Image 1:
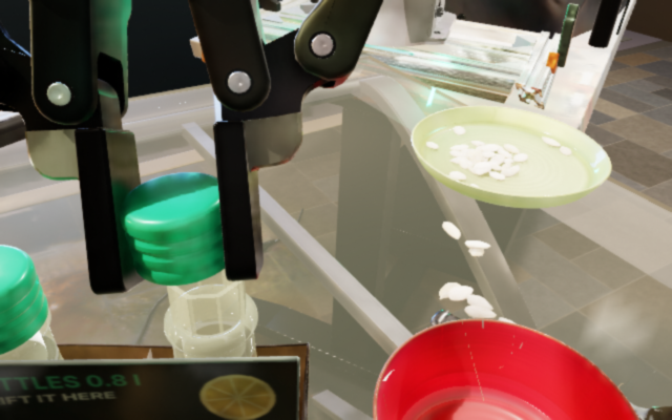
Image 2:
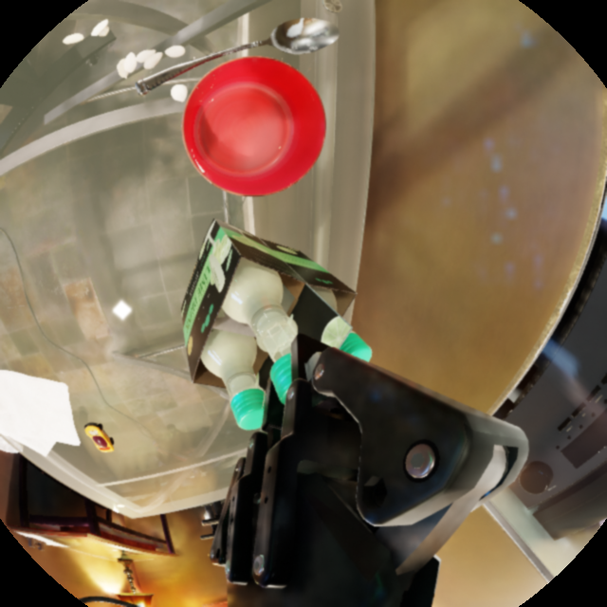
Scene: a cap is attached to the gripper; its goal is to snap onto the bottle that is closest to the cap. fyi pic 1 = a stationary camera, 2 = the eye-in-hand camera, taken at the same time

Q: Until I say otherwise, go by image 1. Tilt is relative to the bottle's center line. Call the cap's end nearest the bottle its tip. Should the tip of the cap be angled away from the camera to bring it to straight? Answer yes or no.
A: yes
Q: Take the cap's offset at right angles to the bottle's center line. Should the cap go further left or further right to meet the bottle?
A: right
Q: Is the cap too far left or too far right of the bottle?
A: left
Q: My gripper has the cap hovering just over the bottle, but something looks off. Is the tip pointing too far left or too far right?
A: Too far right.
